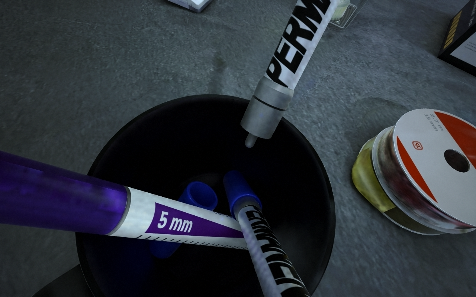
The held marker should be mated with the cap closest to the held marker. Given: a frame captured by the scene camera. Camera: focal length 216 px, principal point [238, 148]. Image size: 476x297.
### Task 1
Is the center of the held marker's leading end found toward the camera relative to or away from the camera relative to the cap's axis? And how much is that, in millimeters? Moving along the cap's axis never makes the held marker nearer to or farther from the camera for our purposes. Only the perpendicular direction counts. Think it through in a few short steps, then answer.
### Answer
Leading end at [247, 146], cap at [203, 194]
Gap along the axis ≈ 35.5 mm
Pushed straight in, it lands at [201, 202]
Its miss has a component of 7.1 px toward the camera
Scale that way ≈ 1.41 px/mm
Offset = 7.1 / 1.41 = 5.0 mm
Answer: Toward, 5.0 mm
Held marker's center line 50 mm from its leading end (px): [315, 7]
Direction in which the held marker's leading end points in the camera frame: [-0.38, 0.83, 0.42]
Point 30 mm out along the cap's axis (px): [239, 149]
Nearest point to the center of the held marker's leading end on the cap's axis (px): [246, 140]
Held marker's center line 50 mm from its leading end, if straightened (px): [346, 27]
